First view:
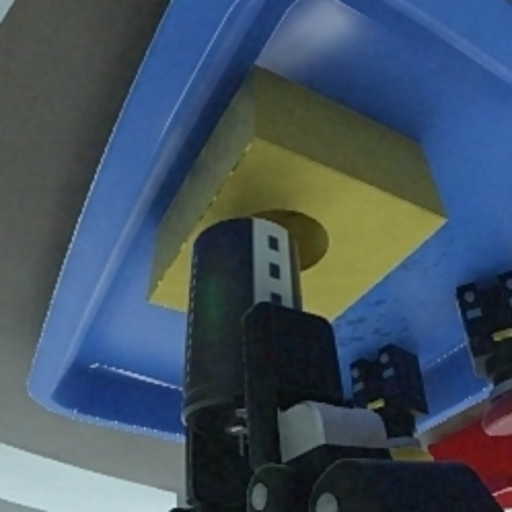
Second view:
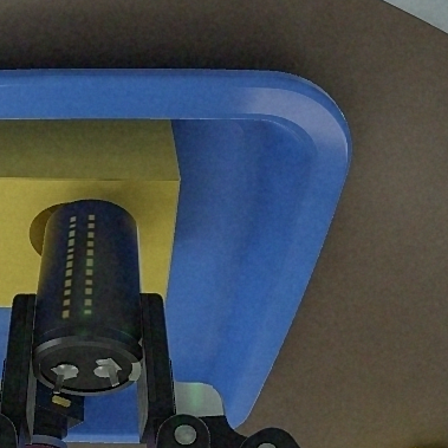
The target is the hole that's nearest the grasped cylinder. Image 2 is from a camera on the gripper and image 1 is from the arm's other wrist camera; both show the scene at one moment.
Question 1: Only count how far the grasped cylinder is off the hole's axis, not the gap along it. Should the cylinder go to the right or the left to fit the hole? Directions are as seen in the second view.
It should go to the left.
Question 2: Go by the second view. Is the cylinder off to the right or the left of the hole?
It's off to the right.
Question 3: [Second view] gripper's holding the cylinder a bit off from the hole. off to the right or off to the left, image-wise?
to the right
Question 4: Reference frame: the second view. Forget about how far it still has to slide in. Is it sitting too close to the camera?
Yes
